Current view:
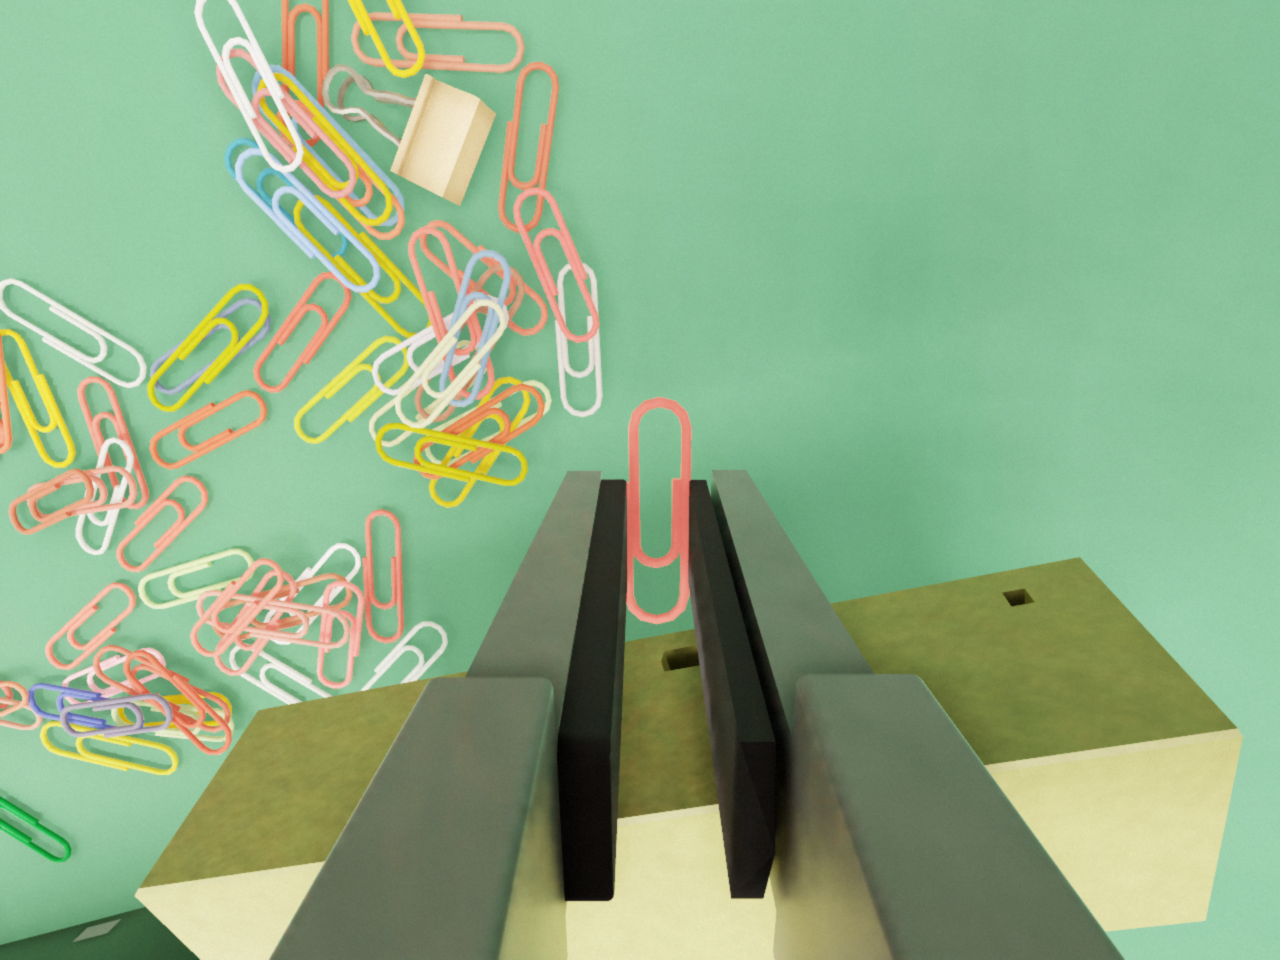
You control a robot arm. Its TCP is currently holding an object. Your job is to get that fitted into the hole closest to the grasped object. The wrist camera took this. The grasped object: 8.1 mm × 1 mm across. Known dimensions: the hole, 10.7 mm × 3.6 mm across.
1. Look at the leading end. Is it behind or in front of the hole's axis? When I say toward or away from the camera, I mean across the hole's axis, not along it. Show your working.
Leading end at [656, 624], hole at [702, 654]
Gap along the axis ≈ 6.1 mm
Pushed straight in, it lands at [668, 660]
Its miss has a component of 4.2 px away from the viewer
Scale that way ≈ 5.51 px/mm
Offset = 4.2 / 5.51 = 0.8 mm
=> Behind
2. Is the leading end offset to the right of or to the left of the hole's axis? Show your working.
Leading end at [656, 624], hole at [702, 654]
Gap along the axis ≈ 6.1 mm
Pushed straight in, it lands at [668, 660]
Its miss has a component of 33.9 px to the left
Scale that way ≈ 7.96 px/mm
Offset = 33.9 / 7.96 = 4.3 mm
=> Left
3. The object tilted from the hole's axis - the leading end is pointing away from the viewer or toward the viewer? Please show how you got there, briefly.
If it were straight, the object would be seen about 51° from end-on
It's seen about 66° from end-on
Its tail end leans 66 - 51 = 15° away from the viewer, so its leading end points toward the viewer
=> Toward
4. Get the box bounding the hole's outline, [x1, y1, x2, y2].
[661, 637, 744, 671]
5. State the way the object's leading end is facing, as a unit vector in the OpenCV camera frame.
[0.01, 0.98, 0.20]
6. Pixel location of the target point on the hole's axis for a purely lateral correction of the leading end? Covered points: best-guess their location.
[691, 617]
